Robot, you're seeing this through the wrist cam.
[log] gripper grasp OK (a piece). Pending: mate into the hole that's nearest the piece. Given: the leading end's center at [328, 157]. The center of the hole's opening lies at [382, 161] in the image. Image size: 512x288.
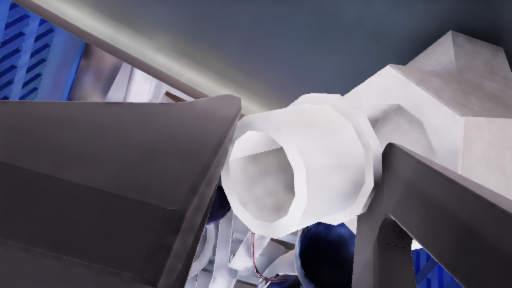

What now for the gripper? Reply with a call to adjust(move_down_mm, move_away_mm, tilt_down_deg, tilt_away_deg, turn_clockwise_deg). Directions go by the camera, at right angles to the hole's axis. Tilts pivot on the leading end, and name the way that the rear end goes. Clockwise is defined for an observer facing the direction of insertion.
adjust(1.2, 2.9, -10, 1, 0)
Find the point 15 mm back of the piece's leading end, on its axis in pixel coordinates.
[269, 174]
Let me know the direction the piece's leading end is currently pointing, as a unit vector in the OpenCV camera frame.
[0.72, -0.17, 0.67]
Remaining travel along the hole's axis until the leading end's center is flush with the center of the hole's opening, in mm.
20.0 mm
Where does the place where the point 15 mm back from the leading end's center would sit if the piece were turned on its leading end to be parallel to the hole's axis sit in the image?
[267, 159]
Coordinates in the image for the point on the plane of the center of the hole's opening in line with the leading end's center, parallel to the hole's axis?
[393, 155]
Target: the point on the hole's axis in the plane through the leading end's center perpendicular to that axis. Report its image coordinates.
[316, 164]
